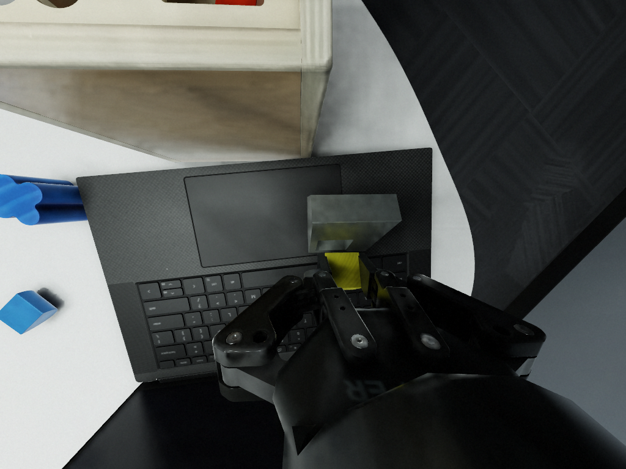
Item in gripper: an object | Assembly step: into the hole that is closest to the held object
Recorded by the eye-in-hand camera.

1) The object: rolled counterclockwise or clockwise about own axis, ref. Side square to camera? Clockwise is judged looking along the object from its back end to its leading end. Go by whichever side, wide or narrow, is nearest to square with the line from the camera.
clockwise

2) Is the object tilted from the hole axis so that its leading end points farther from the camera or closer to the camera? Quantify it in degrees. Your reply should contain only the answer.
closer, 1°

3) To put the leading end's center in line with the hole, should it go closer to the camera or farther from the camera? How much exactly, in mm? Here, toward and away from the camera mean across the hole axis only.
Hard to tell from this view: probably between 12 mm closer and 2 mm farther. I'd look again from closer, or from another side.

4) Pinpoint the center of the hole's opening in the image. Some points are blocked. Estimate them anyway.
(333, 245)

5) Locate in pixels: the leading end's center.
(338, 256)

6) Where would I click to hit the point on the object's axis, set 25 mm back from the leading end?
(340, 284)

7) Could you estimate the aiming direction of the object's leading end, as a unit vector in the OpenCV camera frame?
[-0.02, -0.95, 0.31]

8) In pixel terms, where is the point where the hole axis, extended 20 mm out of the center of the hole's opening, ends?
(335, 267)

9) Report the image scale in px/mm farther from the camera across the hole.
0.3

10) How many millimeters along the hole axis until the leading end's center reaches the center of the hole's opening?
9 mm

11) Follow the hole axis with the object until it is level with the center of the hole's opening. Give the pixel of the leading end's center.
(338, 246)

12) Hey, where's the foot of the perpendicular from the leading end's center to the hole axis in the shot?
(334, 255)
